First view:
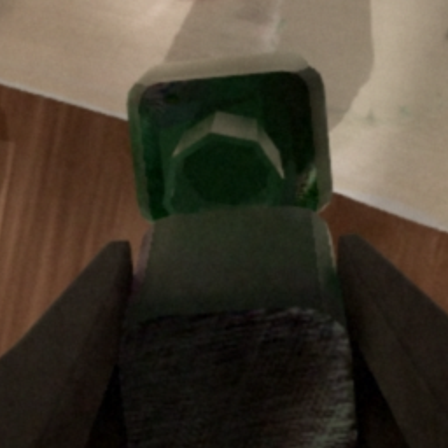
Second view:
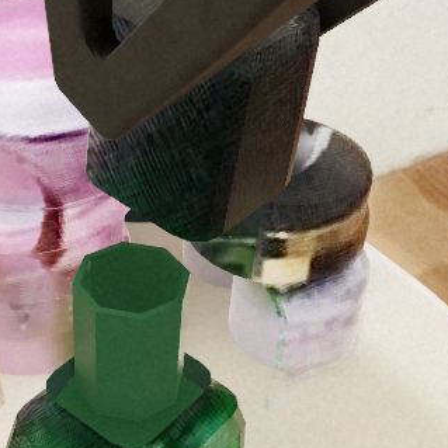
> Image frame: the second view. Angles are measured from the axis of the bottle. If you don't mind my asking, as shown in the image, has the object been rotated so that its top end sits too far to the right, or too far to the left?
Its top end sits 3° too far to the right.

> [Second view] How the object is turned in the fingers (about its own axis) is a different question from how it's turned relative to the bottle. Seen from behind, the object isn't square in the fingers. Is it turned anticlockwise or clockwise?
anticlockwise

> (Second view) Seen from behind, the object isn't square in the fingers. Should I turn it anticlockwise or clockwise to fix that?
clockwise

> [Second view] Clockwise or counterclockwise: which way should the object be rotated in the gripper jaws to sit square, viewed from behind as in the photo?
Clockwise

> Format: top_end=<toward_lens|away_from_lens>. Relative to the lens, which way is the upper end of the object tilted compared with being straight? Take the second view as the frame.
top_end=toward_lens

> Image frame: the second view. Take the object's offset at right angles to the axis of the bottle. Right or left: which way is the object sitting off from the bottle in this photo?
right

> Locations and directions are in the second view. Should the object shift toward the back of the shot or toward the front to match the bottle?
Toward the back
